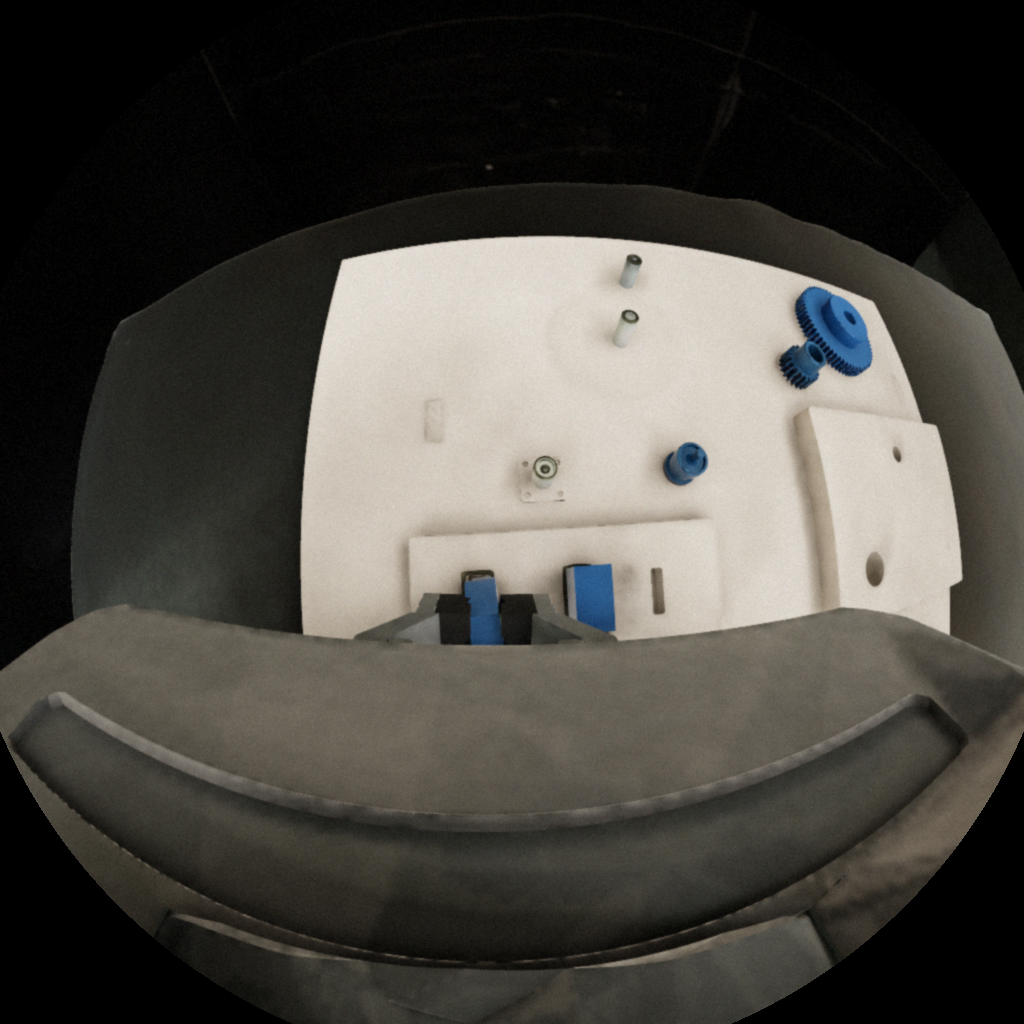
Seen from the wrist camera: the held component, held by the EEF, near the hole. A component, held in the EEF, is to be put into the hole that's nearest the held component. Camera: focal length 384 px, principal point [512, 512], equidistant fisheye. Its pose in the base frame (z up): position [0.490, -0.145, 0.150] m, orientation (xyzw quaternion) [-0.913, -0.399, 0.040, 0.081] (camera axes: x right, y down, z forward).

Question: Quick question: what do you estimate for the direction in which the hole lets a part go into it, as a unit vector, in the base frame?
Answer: [0.00, 0.00, -1.00]
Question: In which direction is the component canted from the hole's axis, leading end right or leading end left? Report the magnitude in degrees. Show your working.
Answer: Leading end at [486, 603]
20 mm back along its center line: [485, 623]
If it were straight, that would be at [480, 607]
The difference has a component of 4.6 px right
At about 3.47 px/mm, that's 4.6 / 3.47 = 1.3 mm
Its tail end leans asin(1.3 / 20) = 4° that way, so its leading end points left
Answer: 4° left
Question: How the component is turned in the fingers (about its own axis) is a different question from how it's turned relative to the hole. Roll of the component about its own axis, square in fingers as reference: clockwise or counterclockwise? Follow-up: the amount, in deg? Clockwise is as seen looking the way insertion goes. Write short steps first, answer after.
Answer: Across its leading end, its midline runs from [476, 604] to [495, 601]
Square in the fingers, that would run from [476, 603] to [495, 603]
So it's rolled about 10° counterclockwise
Answer: 10° counterclockwise
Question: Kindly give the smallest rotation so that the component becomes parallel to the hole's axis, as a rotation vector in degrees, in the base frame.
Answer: [-7, -13, 0]
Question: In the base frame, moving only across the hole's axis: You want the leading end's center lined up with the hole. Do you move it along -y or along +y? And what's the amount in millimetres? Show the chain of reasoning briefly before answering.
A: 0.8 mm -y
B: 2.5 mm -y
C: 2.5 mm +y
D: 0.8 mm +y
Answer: Move right ≈ -2.8 mm, along [0.68, 0.73, 0.00]
Move down in the image ≈ 0.6 mm, along [0.73, -0.68, 0.00]
y: -2.8 × 0.73 + 0.6 × -0.68 = -2.5 mm
Answer: B
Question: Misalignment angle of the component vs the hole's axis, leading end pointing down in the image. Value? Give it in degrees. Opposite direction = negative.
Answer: -14
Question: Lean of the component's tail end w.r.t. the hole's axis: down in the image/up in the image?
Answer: down
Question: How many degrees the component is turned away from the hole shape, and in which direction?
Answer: 6° counterclockwise
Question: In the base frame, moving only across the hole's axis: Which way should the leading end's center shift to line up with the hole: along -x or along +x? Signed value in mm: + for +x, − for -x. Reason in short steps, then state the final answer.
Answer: Move right ≈ -2.8 mm, along [0.68, 0.73, 0.00]
Move down in the image ≈ 0.6 mm, along [0.73, -0.68, 0.00]
x: -2.8 × 0.68 + 0.6 × 0.73 = -1.5 mm
Answer: -1.5
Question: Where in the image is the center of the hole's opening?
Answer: [478, 604]
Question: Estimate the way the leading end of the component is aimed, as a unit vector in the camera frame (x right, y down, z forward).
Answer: [-0.06, -0.07, 1.00]
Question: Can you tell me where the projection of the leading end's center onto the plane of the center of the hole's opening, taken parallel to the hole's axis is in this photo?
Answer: [486, 602]
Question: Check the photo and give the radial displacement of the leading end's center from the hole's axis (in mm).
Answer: 2.9
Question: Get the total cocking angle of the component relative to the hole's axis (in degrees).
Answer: 15
